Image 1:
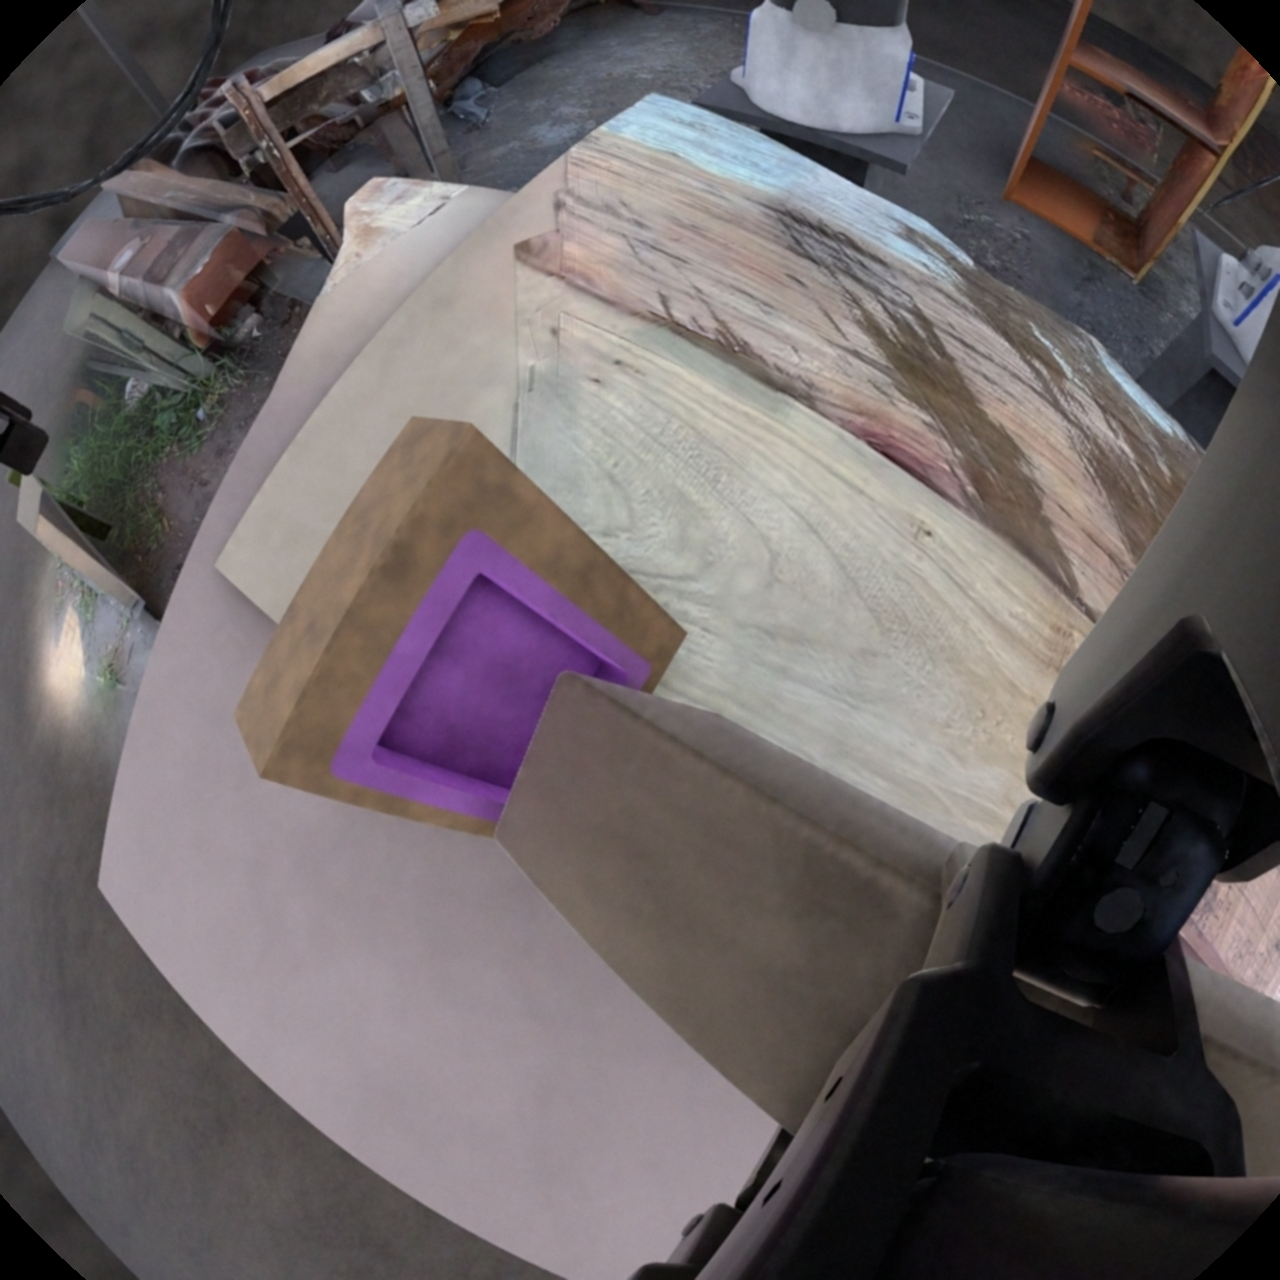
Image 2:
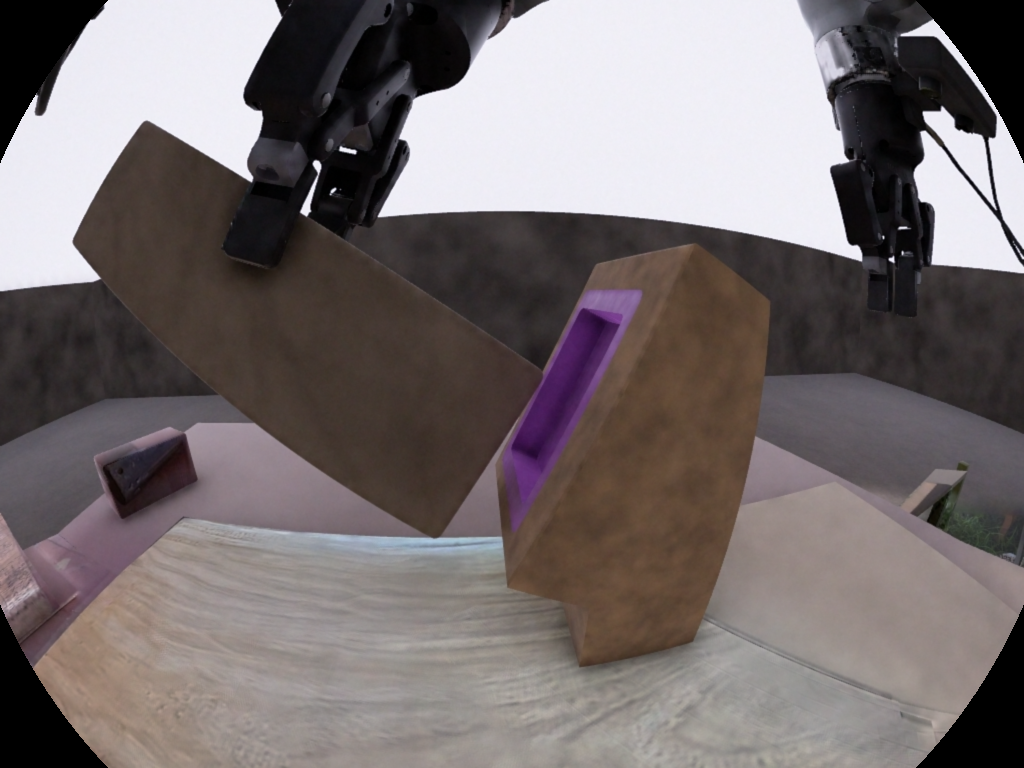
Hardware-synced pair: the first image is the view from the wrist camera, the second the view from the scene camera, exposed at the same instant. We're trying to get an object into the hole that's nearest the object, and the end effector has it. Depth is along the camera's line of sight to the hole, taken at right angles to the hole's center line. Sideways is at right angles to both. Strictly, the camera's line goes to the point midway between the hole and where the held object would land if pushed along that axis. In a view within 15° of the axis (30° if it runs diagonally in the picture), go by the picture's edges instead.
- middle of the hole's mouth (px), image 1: (517, 712)
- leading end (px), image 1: (614, 770)
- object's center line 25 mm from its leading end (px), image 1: (672, 812)
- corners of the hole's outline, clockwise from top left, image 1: (481, 566), (631, 674), (546, 815), (367, 760)
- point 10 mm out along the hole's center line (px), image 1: (540, 729)
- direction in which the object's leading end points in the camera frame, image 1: [-0.63, -0.30, 0.72]
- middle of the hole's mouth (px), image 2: (557, 394)
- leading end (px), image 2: (483, 446)
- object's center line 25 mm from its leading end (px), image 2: (428, 412)
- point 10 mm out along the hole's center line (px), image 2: (533, 383)
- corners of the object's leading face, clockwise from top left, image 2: (518, 372), (548, 374), (438, 543), (438, 495)
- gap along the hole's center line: 0.016 m
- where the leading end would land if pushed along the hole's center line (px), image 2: (520, 461)
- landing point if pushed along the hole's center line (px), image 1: (578, 745)

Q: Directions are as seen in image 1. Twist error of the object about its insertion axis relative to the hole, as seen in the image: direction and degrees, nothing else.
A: counterclockwise 12°

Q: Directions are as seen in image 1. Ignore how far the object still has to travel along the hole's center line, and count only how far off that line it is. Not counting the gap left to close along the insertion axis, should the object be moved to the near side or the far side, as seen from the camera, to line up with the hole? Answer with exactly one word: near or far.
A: near

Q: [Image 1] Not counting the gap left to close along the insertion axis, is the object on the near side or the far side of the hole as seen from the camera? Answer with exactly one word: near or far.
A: far

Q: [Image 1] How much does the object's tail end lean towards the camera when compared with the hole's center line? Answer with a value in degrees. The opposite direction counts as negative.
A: 8

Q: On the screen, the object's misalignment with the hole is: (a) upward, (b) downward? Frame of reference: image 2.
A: (b) downward

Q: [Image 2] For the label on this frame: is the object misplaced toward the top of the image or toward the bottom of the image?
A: Bottom

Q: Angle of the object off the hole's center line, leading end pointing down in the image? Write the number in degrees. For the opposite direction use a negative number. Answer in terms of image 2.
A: 9

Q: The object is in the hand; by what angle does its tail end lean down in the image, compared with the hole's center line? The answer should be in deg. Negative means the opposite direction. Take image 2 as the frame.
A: -9

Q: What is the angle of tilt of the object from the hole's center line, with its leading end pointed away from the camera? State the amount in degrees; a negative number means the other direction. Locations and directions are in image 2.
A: 1

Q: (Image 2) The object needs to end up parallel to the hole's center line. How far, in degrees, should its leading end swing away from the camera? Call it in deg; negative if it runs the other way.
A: -1
